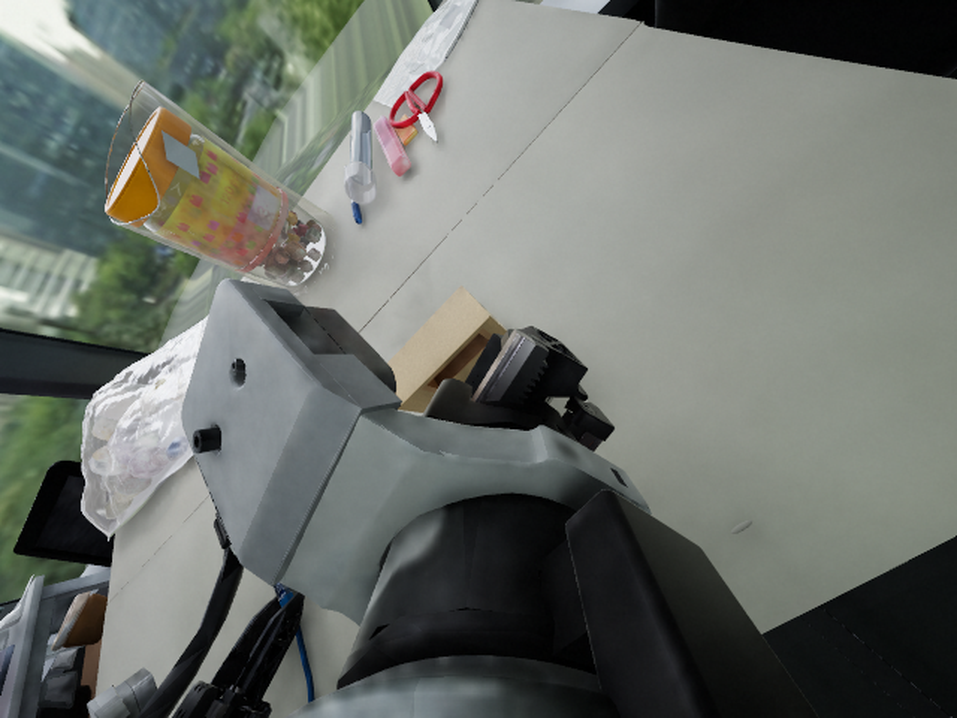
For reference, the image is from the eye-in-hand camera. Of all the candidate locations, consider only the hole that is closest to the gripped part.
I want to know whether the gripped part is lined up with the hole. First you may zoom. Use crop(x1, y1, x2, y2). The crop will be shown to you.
crop(340, 230, 600, 490)
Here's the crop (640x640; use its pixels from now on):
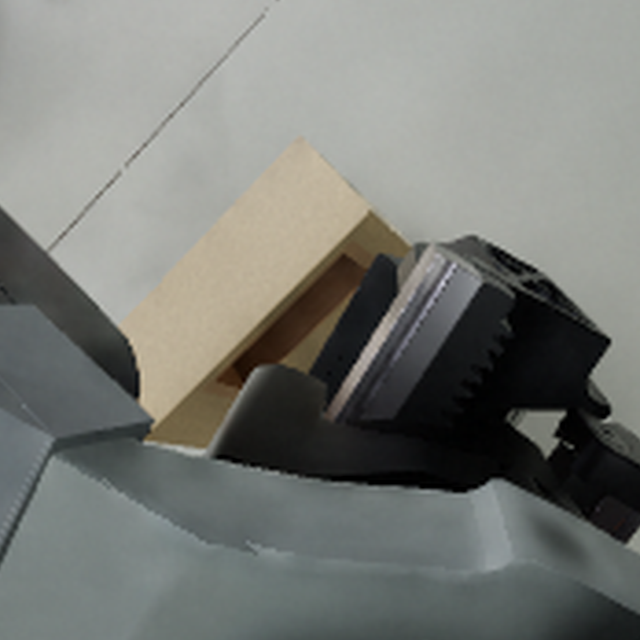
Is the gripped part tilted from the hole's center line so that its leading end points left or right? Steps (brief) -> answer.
Leading end at (339, 351)
10 mm back along its center line: (368, 375)
If it were straight, that would be at (361, 380)
The difference has a component of 8.6 px right
At about 4.11 px/mm, that's 8.6 / 4.11 = 2.1 mm
Its tail end leans asin(2.1 / 10) = 12° that way, so its leading end points left
=> left
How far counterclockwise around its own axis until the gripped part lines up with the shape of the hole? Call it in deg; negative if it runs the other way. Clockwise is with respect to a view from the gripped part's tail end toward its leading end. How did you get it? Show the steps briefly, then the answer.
Across its leading end, its midline runs from (287, 438) to (395, 255)
Matched to the hole, that would run from (274, 440) to (405, 260)
So it's rolled about 13° counterclockwise
=> -13
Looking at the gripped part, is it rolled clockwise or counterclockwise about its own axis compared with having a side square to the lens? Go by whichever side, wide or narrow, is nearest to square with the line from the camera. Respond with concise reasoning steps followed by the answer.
Across its leading end, its midline runs from (287, 438) to (395, 255)
Square to the camera, that would run from (268, 438) to (409, 265)
So it's rolled about 21° counterclockwise
=> counterclockwise
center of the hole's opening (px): (293, 326)
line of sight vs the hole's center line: 59°
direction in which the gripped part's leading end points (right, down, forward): [-0.71, -0.56, 0.42]
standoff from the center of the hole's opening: 33.2 mm
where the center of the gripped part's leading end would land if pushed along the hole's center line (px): (273, 266)
